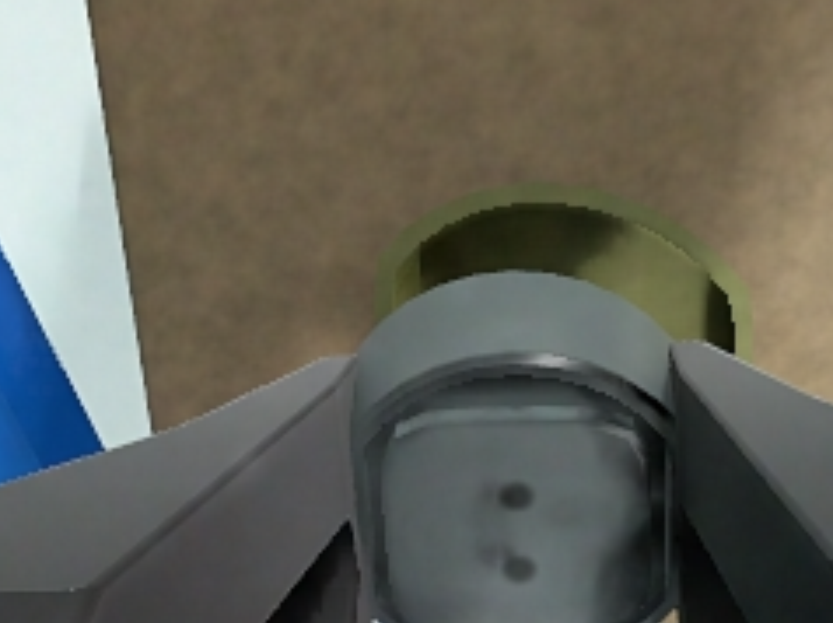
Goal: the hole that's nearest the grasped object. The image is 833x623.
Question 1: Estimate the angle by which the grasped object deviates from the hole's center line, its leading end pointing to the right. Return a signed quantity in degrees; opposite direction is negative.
-12.5
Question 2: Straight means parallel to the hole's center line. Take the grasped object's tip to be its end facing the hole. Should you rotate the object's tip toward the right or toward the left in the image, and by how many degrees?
Toward the right, 12.5°
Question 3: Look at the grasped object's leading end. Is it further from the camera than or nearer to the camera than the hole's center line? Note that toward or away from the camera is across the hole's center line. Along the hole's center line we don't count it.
nearer
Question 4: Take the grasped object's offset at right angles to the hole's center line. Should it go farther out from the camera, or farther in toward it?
Farther out from the camera, 4.7 mm.
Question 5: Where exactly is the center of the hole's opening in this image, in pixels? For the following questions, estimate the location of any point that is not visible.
(561, 377)
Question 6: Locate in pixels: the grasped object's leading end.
(518, 425)
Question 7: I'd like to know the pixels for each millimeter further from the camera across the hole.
10.0
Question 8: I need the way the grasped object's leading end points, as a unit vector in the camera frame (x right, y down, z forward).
[0.02, -0.56, 0.83]
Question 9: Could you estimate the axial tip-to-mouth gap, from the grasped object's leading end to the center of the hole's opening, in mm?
15.3 mm
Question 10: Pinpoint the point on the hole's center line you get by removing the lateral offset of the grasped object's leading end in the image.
(519, 479)
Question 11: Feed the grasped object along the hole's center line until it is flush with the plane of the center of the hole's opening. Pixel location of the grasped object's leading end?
(561, 325)
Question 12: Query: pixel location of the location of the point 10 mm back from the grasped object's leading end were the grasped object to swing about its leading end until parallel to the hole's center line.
(486, 498)
